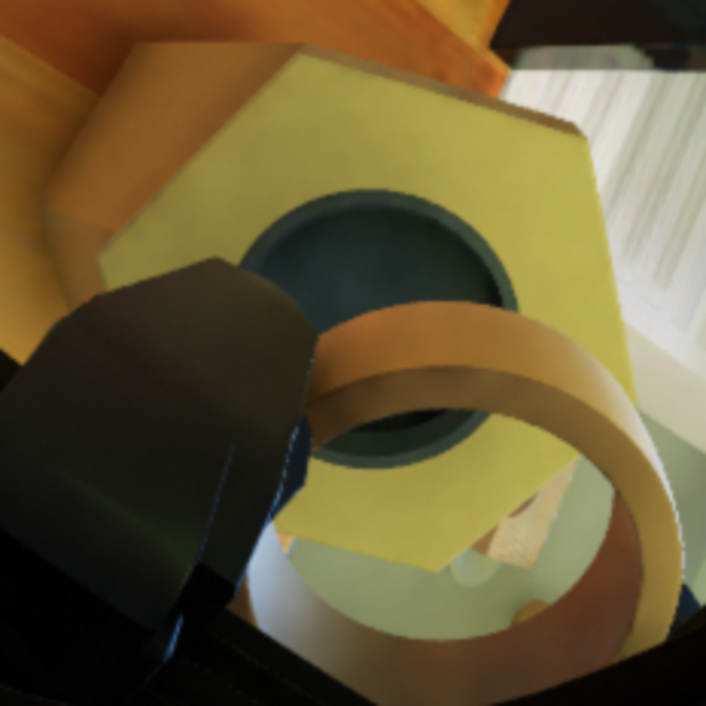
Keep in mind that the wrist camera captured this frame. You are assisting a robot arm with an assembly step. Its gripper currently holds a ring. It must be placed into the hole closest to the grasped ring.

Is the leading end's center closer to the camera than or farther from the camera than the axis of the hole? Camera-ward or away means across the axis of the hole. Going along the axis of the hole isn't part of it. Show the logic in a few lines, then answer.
Leading end at [441, 500], hole at [370, 335]
Gap along the axis ≈ 71.6 mm
Pushed straight in, it lands at [429, 272]
Its miss has a component of 65.2 px closer to the camera
Scale that way ≈ 6.18 px/mm
Offset = 65.2 / 6.18 = 10.6 mm
Answer: Closer
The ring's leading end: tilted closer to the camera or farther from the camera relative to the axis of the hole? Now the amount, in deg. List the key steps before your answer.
If it were straight, the ring would be seen about 29° from end-on
It's seen about 29° from end-on
Its back end leans 29 - 29 = 0°
Answer: 0 degrees
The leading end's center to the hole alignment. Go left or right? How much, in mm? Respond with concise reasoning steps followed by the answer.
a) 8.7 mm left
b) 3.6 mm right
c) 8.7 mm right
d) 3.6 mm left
Leading end at [441, 500], hole at [370, 335]
Gap along the axis ≈ 71.6 mm
Pushed straight in, it lands at [429, 272]
Its miss has a component of 57.1 px right
Scale that way ≈ 6.53 px/mm
Offset = 57.1 / 6.53 = 8.7 mm
Answer: a
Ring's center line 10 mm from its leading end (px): [443, 556]
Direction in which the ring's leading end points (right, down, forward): [-0.03, -0.35, 0.94]
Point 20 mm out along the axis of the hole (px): [366, 386]
